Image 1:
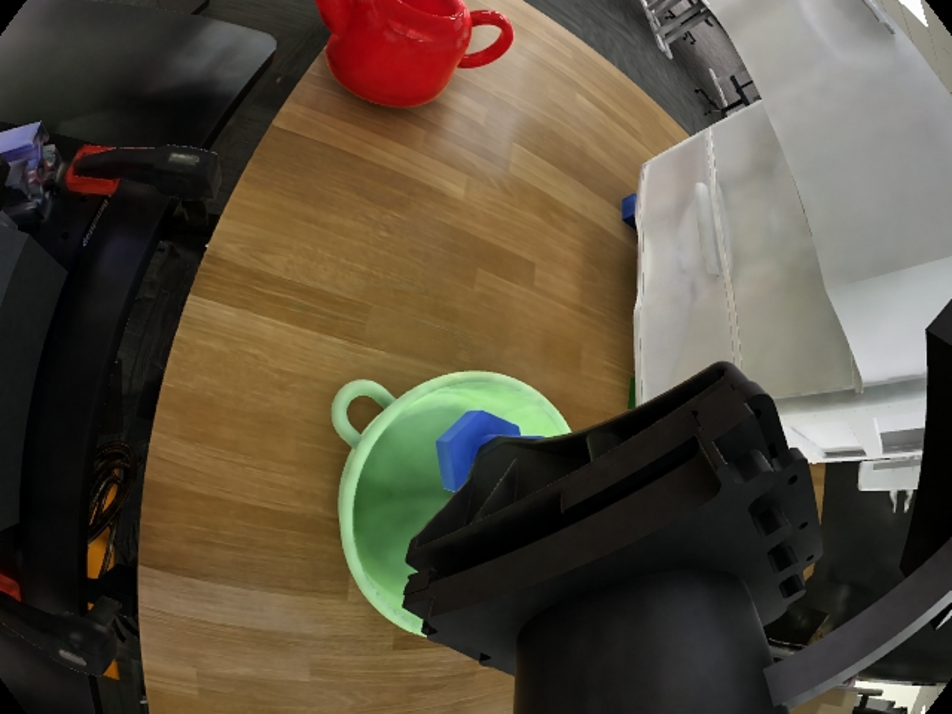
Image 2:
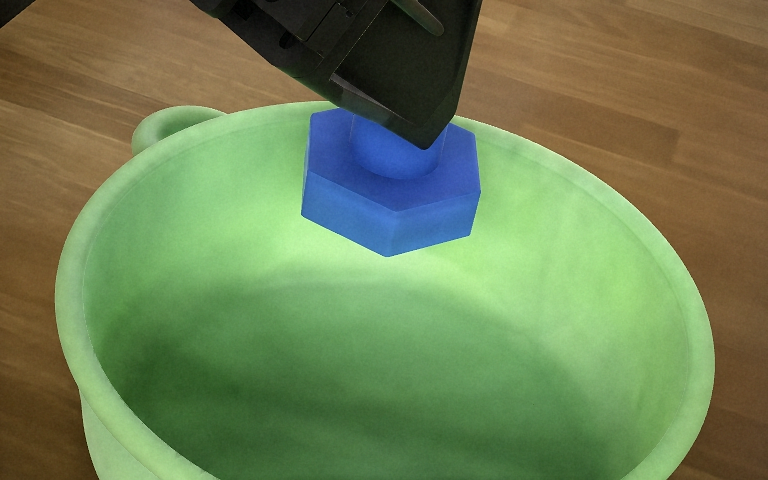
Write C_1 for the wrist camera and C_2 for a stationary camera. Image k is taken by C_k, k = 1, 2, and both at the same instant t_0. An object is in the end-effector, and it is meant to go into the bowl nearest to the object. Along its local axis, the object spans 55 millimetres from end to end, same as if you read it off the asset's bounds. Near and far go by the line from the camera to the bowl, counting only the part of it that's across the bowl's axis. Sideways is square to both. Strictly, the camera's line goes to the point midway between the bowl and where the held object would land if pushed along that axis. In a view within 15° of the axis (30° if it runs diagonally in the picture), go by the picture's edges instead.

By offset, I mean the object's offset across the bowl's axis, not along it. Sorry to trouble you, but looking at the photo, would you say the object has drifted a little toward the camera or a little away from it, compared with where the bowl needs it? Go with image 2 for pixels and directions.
away
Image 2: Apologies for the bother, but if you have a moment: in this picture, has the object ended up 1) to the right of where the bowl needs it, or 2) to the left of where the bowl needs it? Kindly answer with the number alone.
2
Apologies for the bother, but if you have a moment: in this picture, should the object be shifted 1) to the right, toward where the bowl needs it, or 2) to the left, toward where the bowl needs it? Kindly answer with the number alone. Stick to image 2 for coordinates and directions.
1
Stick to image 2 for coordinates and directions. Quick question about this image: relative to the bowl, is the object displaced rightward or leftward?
It's displaced leftward.
